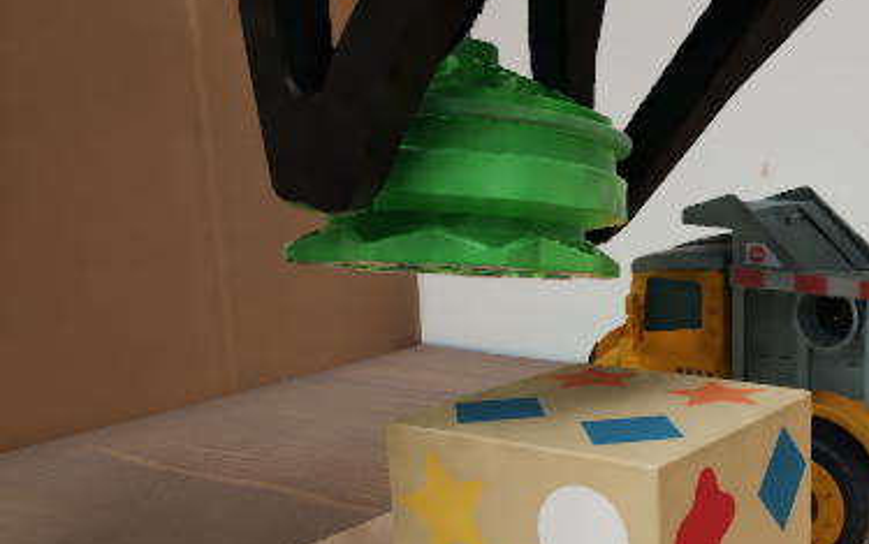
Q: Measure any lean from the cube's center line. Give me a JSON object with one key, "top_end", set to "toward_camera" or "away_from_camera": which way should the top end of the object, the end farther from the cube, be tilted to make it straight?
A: {"top_end": "toward_camera"}

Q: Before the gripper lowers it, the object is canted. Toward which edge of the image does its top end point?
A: Right

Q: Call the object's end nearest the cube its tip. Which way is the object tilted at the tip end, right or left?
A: Left

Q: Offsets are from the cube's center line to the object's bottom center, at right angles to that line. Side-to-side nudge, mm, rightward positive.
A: 22.7 mm

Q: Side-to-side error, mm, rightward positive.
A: -22.7 mm

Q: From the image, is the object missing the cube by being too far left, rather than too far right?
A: Yes
